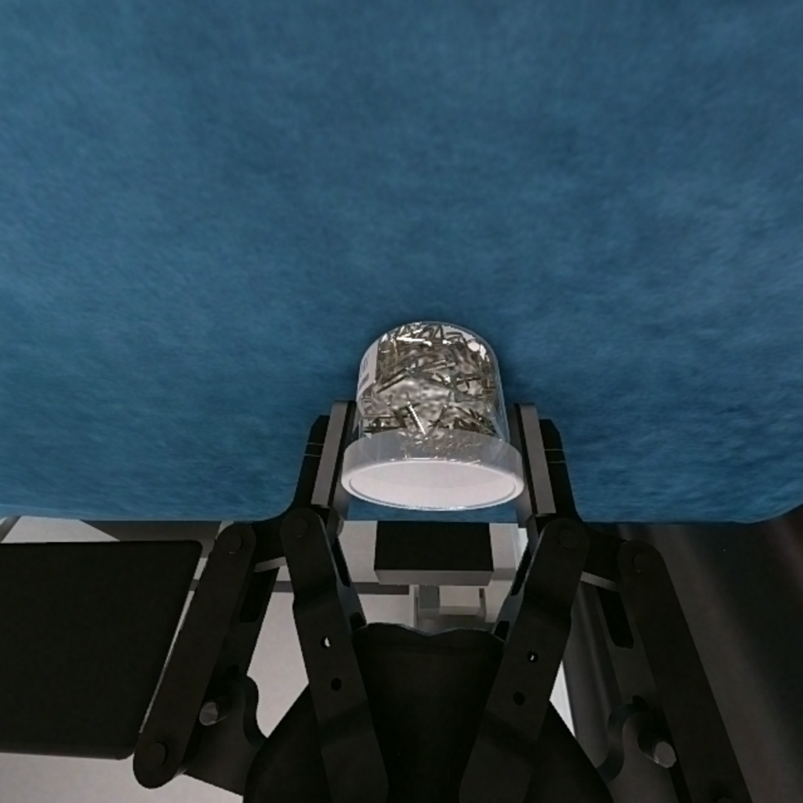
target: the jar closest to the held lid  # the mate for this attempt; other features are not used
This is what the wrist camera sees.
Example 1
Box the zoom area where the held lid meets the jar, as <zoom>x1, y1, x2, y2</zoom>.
<zoom>310, 340, 600, 630</zoom>
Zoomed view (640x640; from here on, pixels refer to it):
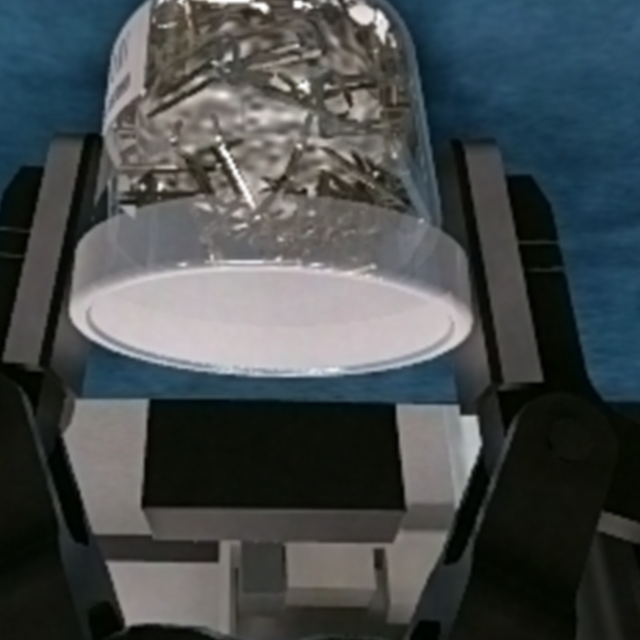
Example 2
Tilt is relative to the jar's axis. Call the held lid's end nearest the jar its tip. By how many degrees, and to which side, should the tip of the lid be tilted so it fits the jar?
2° to the left
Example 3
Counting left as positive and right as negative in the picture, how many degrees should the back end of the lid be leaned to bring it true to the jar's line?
-2°
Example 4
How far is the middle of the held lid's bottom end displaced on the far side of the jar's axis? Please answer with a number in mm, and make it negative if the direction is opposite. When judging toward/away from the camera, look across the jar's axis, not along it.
-2.7
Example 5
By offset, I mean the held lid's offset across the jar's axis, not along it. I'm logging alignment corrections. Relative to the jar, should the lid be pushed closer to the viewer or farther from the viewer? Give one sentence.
It should be pushed farther from the viewer.
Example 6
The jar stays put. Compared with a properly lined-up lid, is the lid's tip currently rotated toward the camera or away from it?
The tip is rotated 10° toward the camera.
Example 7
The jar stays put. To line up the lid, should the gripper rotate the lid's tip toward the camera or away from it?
Rotate the tip 10° away from the camera.
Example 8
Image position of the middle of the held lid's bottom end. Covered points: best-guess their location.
(268, 272)
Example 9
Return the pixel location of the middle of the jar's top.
(264, 231)
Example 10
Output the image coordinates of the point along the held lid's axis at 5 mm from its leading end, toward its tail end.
(267, 304)
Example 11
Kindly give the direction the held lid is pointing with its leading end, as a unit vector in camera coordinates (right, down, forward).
[0.05, -0.88, 0.47]
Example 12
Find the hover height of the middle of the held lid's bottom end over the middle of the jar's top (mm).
8.8
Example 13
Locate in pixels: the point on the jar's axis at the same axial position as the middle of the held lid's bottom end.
(265, 281)
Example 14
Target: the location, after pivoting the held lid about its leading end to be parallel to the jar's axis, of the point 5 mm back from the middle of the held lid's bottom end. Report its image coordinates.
(268, 302)
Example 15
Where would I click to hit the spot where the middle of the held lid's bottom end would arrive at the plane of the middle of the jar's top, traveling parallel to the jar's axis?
(267, 222)
